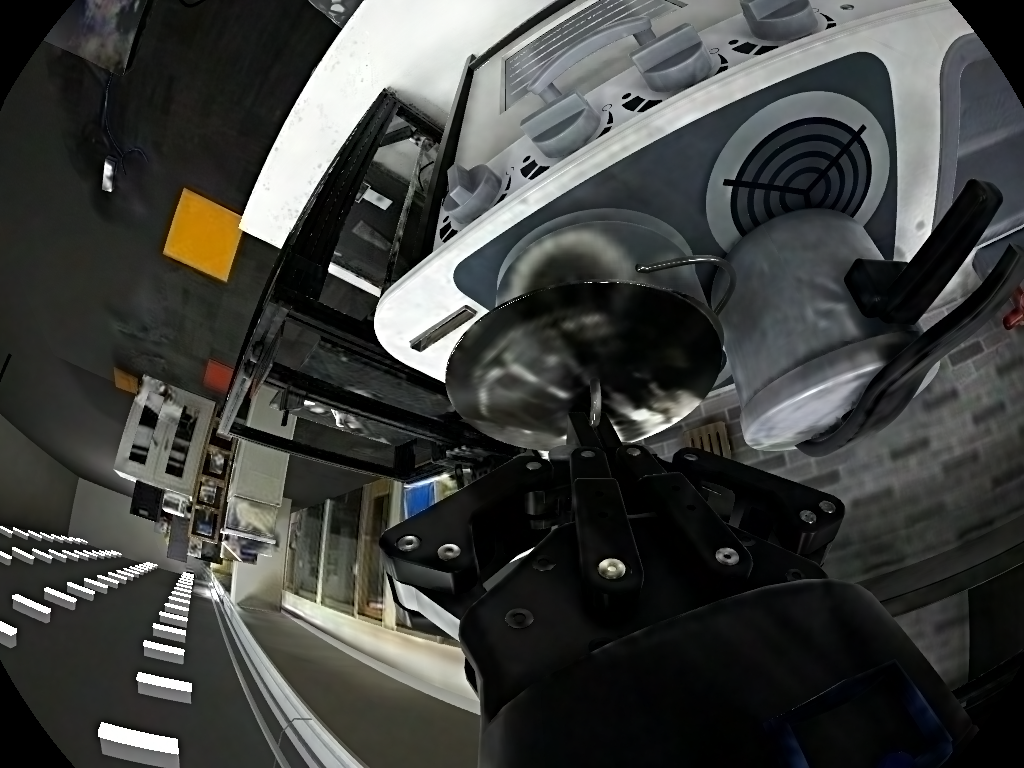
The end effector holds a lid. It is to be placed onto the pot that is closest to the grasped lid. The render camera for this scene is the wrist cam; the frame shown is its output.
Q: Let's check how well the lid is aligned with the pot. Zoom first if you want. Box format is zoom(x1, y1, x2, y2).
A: zoom(210, 0, 830, 620)
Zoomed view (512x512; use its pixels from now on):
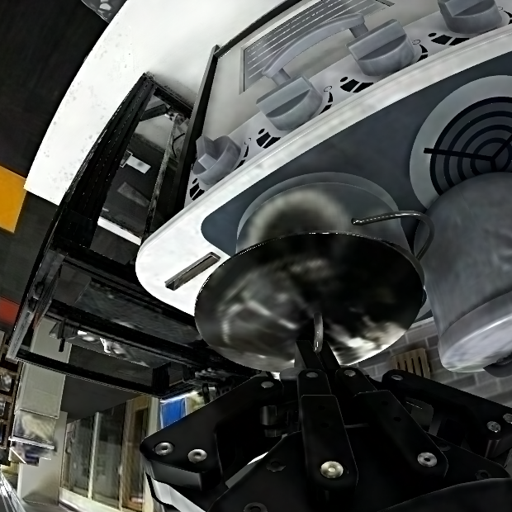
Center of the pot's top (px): [329, 303]
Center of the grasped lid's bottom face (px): [310, 319]
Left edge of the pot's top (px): [233, 316]
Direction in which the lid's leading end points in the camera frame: [0.00, -0.81, 0.58]
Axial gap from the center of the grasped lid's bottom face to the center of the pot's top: 22.0 mm
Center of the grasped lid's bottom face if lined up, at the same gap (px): [333, 335]
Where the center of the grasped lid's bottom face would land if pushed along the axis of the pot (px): [306, 284]
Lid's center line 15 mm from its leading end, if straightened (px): [313, 346]
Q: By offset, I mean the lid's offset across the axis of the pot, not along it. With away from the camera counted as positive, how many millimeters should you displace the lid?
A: 23.5 mm
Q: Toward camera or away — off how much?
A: 23.5 mm toward the camera.
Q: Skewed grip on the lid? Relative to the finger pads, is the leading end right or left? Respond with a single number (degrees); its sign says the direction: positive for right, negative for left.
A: 0
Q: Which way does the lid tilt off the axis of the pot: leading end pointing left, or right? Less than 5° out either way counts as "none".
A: none
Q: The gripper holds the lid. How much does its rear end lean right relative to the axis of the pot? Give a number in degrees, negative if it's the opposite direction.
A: 1
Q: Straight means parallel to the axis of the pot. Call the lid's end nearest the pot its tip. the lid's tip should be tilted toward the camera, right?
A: yes
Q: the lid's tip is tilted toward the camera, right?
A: no
